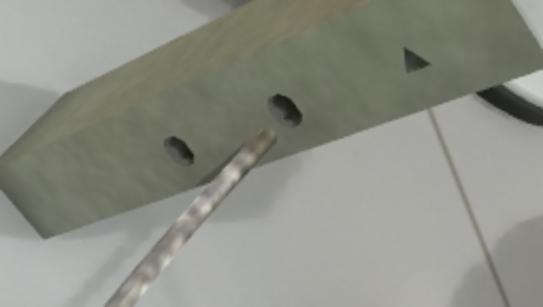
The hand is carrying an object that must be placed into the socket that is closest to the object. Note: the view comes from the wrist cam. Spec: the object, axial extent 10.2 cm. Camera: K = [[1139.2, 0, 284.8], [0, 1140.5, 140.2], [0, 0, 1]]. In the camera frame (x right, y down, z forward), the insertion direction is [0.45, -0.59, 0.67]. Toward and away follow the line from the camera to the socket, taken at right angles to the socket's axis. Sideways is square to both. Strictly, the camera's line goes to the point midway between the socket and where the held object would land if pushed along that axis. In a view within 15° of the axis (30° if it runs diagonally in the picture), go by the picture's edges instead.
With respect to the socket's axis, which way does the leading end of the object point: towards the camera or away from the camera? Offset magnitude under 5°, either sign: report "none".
none
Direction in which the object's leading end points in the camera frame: [0.45, -0.60, 0.66]
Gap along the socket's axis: 5.0 mm
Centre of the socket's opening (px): [284, 111]
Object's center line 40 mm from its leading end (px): [160, 275]
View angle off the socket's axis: 46.9°
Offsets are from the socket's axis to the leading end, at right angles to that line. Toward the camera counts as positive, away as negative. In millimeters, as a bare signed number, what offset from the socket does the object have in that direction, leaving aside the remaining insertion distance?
-2.7
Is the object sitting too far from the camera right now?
Yes
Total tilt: 0.7°
